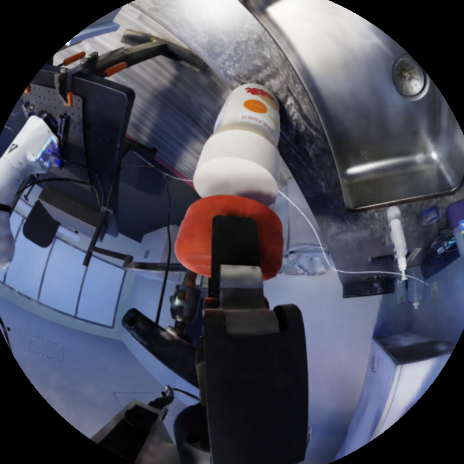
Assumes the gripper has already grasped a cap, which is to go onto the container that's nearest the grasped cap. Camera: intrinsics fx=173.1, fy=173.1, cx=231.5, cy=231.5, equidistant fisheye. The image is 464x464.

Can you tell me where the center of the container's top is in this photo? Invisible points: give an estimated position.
(234, 190)
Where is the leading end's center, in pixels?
(233, 227)
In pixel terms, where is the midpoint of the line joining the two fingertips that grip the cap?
(225, 238)
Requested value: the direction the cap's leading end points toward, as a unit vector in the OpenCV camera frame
[0.15, -0.86, 0.48]
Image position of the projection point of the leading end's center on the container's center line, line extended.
(229, 218)
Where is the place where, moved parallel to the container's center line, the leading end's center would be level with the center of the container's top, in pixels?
(238, 199)
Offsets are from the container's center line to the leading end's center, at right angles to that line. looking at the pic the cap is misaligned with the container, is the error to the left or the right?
to the right
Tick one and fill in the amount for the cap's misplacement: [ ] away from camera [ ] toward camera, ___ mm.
Away from camera, 11.2 mm
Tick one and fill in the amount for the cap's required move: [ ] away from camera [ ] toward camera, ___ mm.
Toward camera, 11.2 mm
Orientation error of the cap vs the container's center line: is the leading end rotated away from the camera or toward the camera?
Away
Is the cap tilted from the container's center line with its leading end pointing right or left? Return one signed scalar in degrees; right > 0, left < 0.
0
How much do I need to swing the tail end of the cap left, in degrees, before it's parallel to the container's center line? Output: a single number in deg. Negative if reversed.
0
